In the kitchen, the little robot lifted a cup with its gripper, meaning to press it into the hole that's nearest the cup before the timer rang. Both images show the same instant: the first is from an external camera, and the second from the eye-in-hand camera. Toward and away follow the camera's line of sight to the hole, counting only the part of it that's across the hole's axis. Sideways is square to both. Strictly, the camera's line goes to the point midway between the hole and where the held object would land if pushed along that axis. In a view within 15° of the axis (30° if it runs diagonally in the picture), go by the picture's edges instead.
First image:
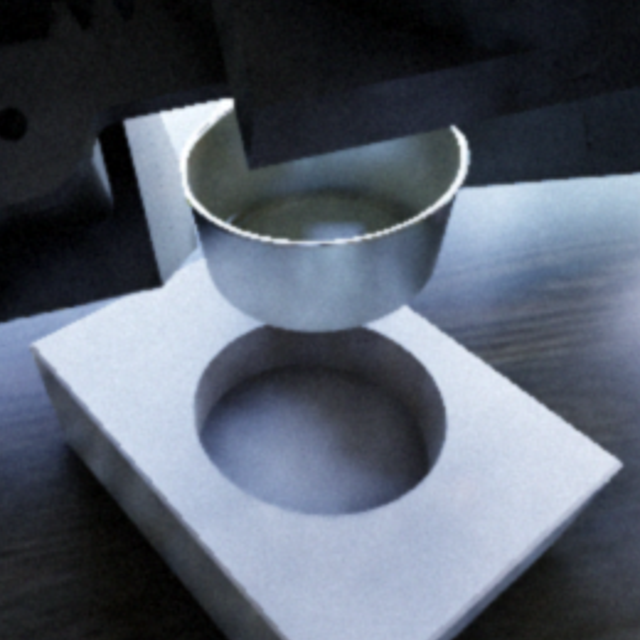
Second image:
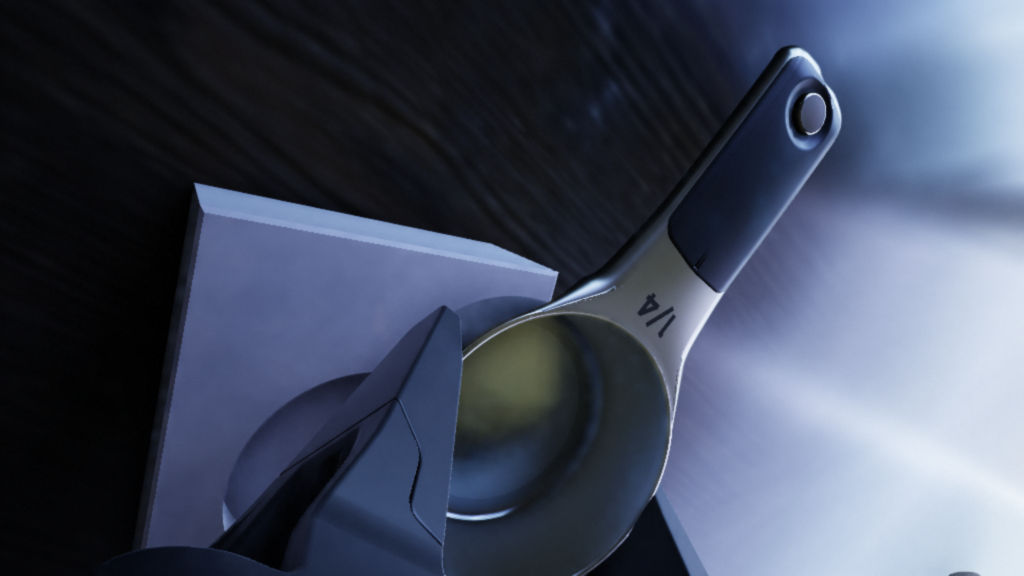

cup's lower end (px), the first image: (320, 255)
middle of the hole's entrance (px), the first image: (319, 405)
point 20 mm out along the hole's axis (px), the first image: (329, 342)
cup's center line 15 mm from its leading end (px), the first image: (320, 199)
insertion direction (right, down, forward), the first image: [-0.02, 0.56, 0.83]
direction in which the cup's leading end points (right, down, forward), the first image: [0.09, 0.55, 0.83]
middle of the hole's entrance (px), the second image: (358, 486)
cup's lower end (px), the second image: (496, 409)
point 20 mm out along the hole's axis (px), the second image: (384, 538)
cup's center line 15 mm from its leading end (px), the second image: (526, 436)
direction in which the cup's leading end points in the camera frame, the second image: [-0.43, -0.19, 0.88]
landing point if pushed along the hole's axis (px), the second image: (470, 385)
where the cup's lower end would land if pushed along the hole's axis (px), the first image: (314, 300)
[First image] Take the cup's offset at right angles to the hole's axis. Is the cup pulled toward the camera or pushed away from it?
pushed
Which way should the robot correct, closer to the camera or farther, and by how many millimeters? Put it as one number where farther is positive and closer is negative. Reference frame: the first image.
-35.0 mm
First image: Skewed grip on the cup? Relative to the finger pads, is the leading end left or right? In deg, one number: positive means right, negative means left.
0
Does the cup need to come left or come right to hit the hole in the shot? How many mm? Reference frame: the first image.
Right, 4.6 mm
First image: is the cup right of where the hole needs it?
no
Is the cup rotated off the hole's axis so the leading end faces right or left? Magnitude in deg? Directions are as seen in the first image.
right, 6 degrees
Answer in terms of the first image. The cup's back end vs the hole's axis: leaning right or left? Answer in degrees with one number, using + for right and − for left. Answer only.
-6
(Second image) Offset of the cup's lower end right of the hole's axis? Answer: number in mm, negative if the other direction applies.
35.2
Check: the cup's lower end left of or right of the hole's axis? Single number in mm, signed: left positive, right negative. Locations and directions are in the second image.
-35.2
